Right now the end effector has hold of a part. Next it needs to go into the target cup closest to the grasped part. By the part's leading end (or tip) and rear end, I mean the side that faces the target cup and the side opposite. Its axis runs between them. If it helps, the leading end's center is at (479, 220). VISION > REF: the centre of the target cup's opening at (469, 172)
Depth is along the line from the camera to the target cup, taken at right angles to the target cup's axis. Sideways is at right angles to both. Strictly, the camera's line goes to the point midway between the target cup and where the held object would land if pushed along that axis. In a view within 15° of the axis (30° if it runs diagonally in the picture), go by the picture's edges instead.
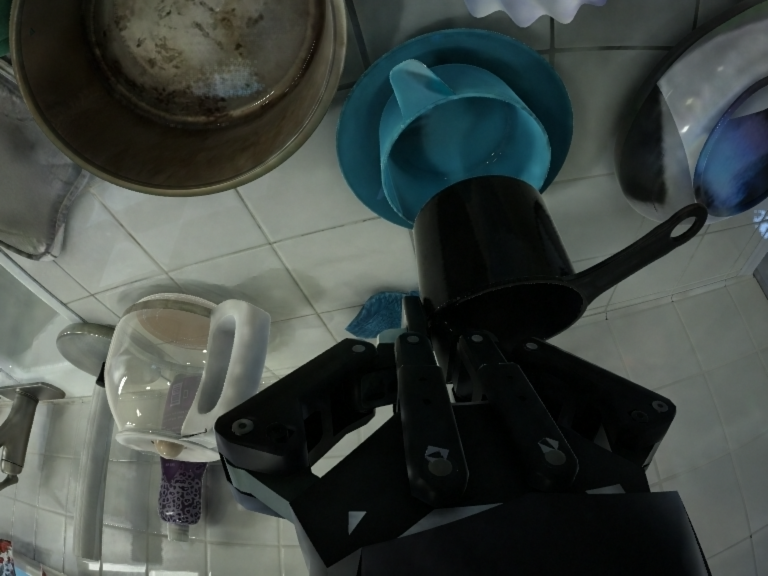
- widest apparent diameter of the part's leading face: 130 px
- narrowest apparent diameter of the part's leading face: 81 px
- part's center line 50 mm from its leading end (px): (501, 304)
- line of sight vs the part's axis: 52 degrees
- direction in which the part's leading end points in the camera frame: [-0.08, -0.86, 0.51]
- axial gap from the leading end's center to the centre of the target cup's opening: 22 mm
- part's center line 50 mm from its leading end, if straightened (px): (505, 299)
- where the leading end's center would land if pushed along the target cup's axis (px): (469, 193)
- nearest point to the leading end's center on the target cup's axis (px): (480, 199)

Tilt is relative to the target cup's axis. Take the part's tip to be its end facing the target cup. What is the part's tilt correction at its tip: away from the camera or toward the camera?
The tip needs 5° away from the camera.

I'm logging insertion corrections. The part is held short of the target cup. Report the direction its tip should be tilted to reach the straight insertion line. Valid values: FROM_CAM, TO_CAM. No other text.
FROM_CAM

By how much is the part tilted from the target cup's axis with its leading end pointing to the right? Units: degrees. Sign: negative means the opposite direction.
+3

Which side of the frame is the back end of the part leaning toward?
Left

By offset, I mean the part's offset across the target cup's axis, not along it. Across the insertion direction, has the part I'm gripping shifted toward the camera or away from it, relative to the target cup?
It has shifted away from the camera.

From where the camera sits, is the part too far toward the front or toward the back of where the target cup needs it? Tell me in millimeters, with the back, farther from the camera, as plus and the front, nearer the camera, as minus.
+14 mm
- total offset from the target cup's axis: 15 mm
